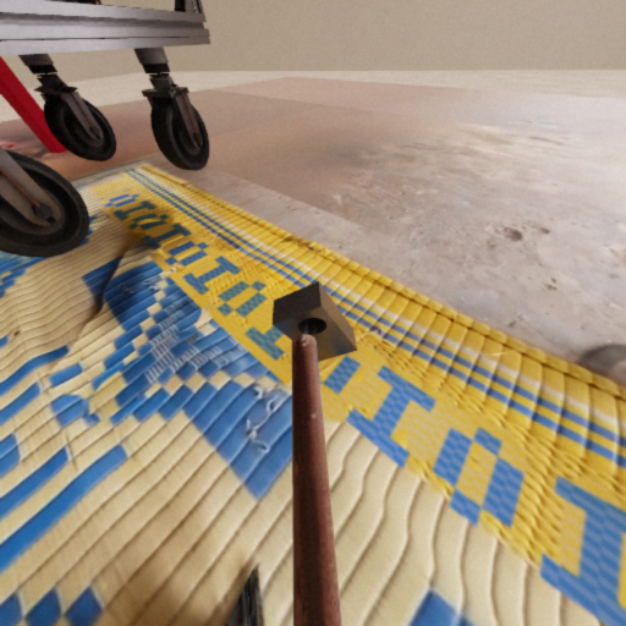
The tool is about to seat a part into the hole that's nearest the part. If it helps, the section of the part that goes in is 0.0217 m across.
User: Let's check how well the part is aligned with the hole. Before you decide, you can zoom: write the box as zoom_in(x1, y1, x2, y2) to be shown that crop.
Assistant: zoom_in(220, 300, 360, 440)
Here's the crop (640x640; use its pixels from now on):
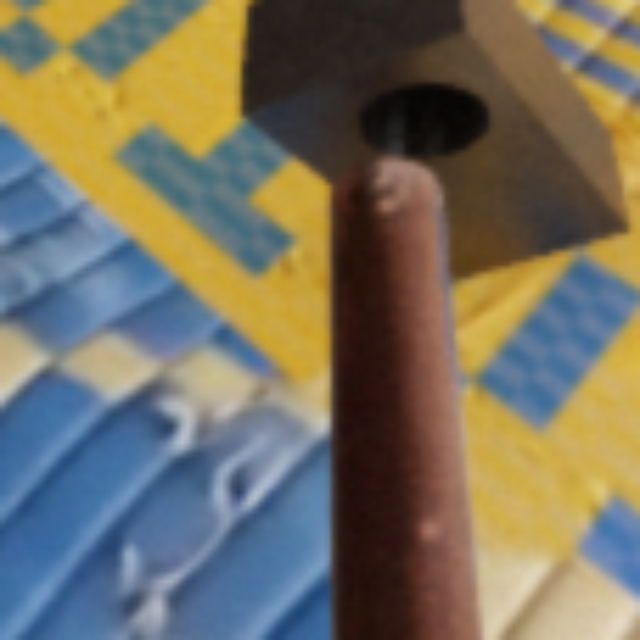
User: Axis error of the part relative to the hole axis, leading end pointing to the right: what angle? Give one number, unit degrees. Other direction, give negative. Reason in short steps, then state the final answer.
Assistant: Leading end at (385, 187)
50 mm back along its center line: (397, 448)
If it were straight, that would be at (395, 451)
The difference has a component of 2.5 px to the right
At about 6.18 px/mm, that's 2.5 / 6.18 = 0.4 mm
Its rear end leans asin(0.4 / 50) = 0° that way
Final answer: 0
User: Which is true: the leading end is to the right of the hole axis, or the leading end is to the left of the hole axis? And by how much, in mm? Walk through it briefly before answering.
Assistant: Leading end at (385, 187), hole at (424, 123)
Gap along the axis ≈ 9.2 mm
Pushed straight in, it lands at (383, 148)
Its miss has a component of 41.9 px to the left
Scale that way ≈ 5.1 px/mm
Offset = 41.9 / 5.1 = 8.2 mm
Final answer: left, 8.2 mm
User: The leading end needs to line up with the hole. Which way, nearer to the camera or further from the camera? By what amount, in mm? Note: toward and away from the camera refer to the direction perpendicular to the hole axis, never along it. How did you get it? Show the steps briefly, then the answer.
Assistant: Leading end at (385, 187), hole at (424, 123)
Gap along the axis ≈ 9.2 mm
Pushed straight in, it lands at (383, 148)
Its miss has a component of 22.9 px further from the camera
Scale that way ≈ 2.81 px/mm
Offset = 22.9 / 2.81 = 8.1 mm
Final answer: nearer, 8.1 mm
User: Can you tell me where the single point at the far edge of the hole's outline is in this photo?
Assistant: (425, 158)
